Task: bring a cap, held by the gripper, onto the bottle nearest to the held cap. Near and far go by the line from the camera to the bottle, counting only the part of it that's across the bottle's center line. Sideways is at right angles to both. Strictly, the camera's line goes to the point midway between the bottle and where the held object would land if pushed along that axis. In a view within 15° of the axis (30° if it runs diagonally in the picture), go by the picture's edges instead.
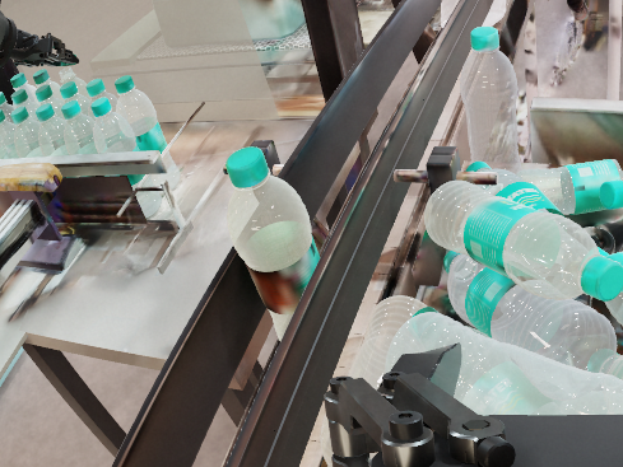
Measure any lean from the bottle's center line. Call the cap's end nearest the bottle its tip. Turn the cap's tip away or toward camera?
away
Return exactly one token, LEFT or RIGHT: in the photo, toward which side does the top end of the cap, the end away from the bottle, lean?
RIGHT
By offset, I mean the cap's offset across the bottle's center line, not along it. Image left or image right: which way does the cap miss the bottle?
Image right
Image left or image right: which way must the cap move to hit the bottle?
Image left
